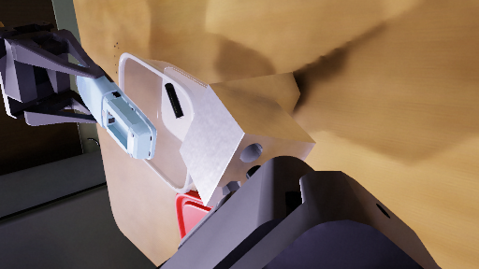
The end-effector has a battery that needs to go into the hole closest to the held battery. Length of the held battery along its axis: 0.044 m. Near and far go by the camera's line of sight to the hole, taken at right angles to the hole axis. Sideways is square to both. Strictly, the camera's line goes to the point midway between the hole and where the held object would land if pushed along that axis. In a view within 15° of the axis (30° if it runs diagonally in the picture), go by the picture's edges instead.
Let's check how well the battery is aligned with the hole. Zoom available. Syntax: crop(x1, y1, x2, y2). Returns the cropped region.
crop(200, 100, 300, 200)
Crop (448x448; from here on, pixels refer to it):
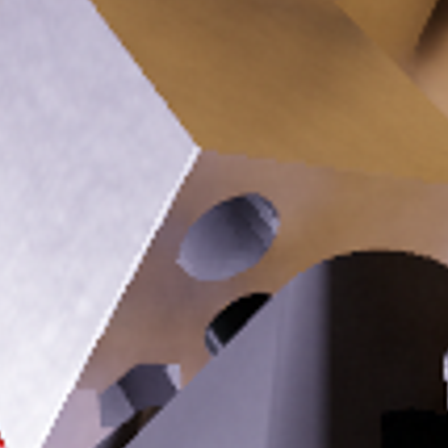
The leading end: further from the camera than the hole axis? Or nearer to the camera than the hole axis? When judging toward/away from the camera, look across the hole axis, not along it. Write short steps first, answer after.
Leading end at (234, 312), hole at (229, 239)
Gap along the axis ≈ 4.3 mm
Pushed straight in, it lands at (218, 288)
Its miss has a component of 34.0 px further from the camera
Scale that way ≈ 5.25 px/mm
Offset = 34.0 / 5.25 = 6.5 mm
So: Further
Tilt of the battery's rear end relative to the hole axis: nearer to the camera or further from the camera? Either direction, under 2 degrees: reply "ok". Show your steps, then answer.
Leading end at (234, 312)
10 mm back along its center line: (278, 375)
If it were straight, that would be at (274, 371)
The difference has a component of 5.8 px further from the camera
At about 4.93 px/mm, that's 5.8 / 4.93 = 1.2 mm
Its rear end leans asin(1.2 / 10) = 7° that way, so its leading end points nearer to the camera
So: Further
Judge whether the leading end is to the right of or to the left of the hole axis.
Left
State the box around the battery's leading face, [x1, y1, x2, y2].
[198, 283, 270, 341]
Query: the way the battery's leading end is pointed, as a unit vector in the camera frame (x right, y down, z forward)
[-0.47, -0.65, 0.60]
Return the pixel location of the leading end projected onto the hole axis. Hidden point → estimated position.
(246, 263)
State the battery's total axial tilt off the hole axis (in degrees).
7 degrees
